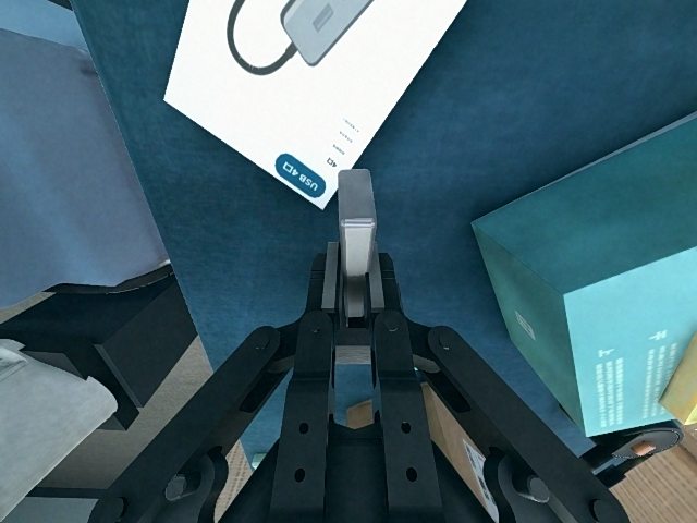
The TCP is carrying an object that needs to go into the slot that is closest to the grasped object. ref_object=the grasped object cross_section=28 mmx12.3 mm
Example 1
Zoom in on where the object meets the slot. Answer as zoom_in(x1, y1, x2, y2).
zoom_in(220, 140, 450, 370)
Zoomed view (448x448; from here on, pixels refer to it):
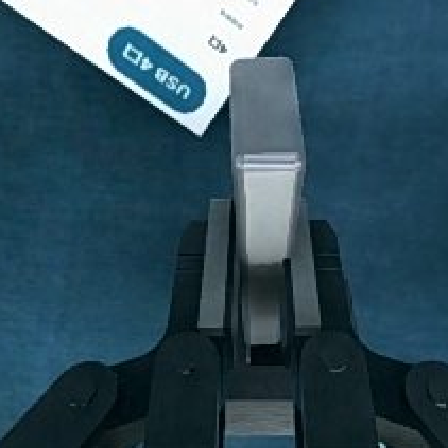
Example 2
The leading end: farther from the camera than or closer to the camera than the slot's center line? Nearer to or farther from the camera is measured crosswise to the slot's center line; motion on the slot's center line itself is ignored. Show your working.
Leading end at (260, 308), slot at (266, 328)
Gap along the axis ≈ 3.3 mm
Pushed straight in, it lands at (260, 312)
Its miss has a component of 15.1 px farther from the camera
Scale that way ≈ 2.42 px/mm
Offset = 15.1 / 2.42 = 6.2 mm
Final answer: farther
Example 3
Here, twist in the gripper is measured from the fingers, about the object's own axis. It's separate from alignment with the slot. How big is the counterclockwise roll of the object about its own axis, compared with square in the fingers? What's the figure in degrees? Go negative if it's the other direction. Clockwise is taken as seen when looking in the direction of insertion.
2
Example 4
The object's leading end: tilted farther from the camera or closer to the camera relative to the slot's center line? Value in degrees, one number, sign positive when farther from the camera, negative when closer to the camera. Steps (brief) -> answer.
Leading end at (260, 308)
50 mm back along its center line: (262, 234)
If it were straight, that would be at (258, 207)
The difference has a component of 24.6 px closer to the camera
At about 2.68 px/mm, that's 24.6 / 2.68 = 9.2 mm
Its tail end leans asin(9.2 / 50) = 11° that way, so its leading end points farther from the camera
Final answer: 11
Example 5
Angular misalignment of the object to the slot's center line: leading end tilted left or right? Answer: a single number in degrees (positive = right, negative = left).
-1
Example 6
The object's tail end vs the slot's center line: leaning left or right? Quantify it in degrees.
right, 1°
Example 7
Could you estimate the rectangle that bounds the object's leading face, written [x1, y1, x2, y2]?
[242, 272, 280, 346]
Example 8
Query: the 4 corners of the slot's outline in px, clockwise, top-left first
(247, 294), (282, 294), (286, 365), (247, 366)
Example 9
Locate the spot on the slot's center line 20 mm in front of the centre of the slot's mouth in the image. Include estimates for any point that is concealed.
(266, 295)
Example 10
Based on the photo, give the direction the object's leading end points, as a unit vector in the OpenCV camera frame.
[0.01, 0.52, 0.85]
